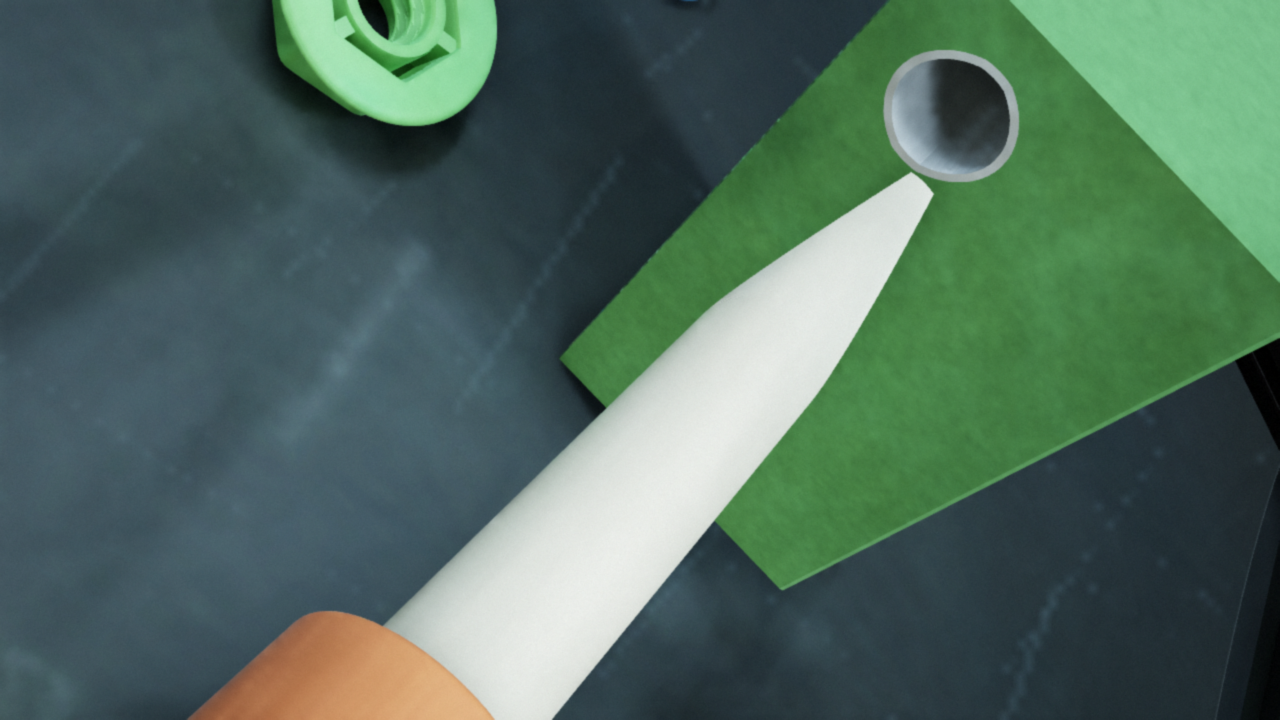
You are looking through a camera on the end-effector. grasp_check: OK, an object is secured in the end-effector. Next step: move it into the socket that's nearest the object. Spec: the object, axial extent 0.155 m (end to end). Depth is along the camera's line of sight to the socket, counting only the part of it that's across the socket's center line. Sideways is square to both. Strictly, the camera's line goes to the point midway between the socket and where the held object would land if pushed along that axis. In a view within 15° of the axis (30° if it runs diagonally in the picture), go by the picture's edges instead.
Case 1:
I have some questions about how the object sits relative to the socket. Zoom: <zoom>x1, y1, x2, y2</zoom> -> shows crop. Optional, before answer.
<zoom>600, 0, 1140, 540</zoom>
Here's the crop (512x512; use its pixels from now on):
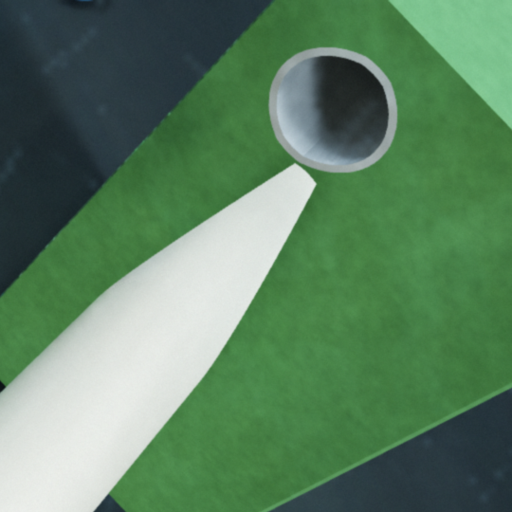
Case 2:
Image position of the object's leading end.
(270, 206)
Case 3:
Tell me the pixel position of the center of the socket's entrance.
(330, 111)
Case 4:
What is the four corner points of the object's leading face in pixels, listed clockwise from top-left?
(224, 229), (296, 159), (320, 182), (246, 250)
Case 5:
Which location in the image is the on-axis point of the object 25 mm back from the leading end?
(168, 317)
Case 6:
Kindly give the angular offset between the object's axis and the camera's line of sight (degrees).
34
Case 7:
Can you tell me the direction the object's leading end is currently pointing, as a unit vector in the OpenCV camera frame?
[0.53, -0.50, 0.68]
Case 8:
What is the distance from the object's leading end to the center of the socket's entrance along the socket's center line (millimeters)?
13
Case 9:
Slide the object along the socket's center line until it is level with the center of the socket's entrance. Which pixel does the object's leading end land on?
(321, 152)
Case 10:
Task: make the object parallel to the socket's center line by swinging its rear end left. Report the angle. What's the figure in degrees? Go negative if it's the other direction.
0
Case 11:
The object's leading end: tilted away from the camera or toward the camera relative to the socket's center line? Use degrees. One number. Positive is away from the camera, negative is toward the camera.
+6
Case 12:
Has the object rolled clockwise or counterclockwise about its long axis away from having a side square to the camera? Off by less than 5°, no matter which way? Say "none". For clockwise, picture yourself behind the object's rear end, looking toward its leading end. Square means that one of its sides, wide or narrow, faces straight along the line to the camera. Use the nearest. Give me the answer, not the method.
none
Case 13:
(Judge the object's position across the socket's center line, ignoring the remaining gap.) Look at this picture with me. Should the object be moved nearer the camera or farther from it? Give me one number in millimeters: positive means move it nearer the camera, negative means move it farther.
+5 mm
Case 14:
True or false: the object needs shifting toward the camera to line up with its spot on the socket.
True
